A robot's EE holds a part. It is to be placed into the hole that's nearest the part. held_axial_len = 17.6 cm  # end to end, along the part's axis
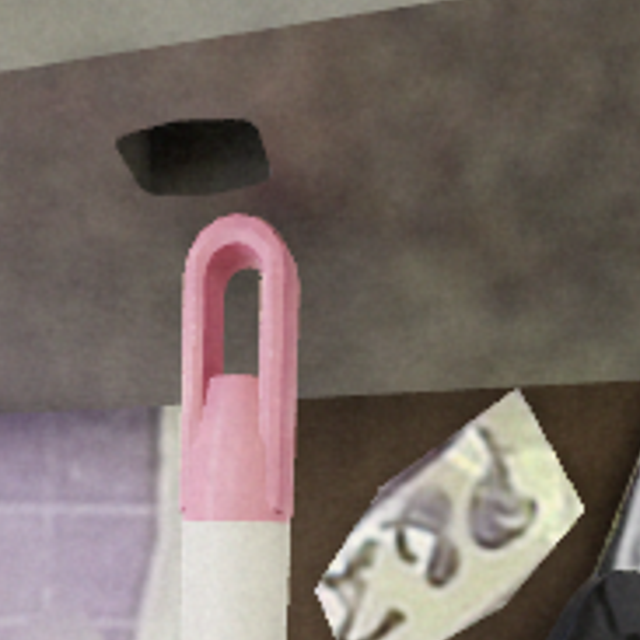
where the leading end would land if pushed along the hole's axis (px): (244, 194)
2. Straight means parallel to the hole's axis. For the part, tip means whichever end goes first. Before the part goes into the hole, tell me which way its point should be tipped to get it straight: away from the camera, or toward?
Away
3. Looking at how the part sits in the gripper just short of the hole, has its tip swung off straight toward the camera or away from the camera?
Its tip has swung 8° toward the camera.
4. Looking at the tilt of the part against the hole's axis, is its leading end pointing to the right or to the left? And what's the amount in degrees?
0 deg
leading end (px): (244, 223)
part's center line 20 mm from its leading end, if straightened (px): (239, 403)
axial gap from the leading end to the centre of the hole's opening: 3.2 mm
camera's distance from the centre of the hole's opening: 10.4 cm
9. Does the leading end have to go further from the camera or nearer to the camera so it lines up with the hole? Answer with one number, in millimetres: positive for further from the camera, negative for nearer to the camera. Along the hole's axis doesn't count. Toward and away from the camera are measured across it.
-6.1
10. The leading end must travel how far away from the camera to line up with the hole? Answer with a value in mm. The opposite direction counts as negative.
-6.1
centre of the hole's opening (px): (195, 160)
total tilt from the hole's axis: 8 deg
